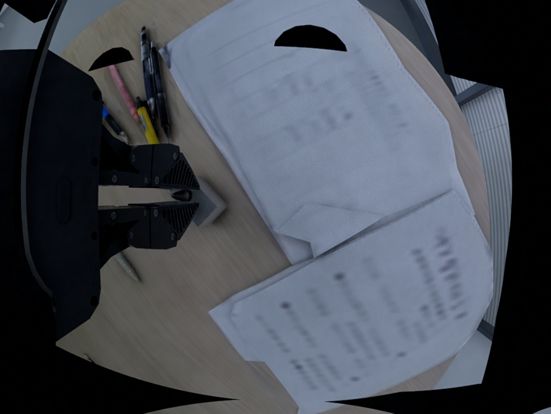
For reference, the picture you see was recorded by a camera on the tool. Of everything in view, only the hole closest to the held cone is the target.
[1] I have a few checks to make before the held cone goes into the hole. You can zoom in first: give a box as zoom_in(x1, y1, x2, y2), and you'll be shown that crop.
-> zoom_in(140, 130, 240, 230)
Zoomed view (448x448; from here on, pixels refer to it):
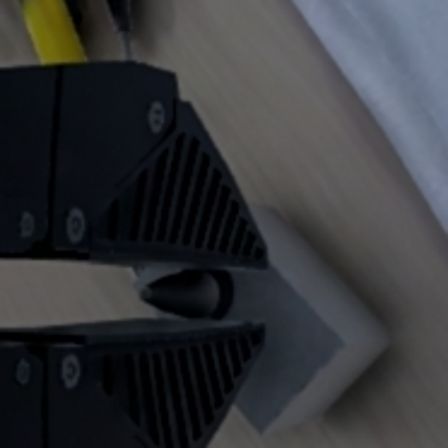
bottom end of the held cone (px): (197, 294)
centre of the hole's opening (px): (204, 291)
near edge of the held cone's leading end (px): (219, 294)
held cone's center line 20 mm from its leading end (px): (144, 293)
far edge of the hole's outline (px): (174, 291)
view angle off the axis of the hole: 26 degrees
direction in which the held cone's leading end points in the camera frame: [0.14, -0.03, 0.99]
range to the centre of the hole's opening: 23.5 cm
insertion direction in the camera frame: [0.09, -0.04, 1.00]
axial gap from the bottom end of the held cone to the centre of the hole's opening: 15.9 mm
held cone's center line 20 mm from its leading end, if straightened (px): (148, 294)
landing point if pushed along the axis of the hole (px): (231, 294)

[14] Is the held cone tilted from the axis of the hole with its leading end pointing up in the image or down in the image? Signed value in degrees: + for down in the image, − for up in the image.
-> 0

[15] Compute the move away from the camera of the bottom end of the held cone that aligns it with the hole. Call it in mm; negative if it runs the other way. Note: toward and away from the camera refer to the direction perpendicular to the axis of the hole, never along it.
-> 6.4
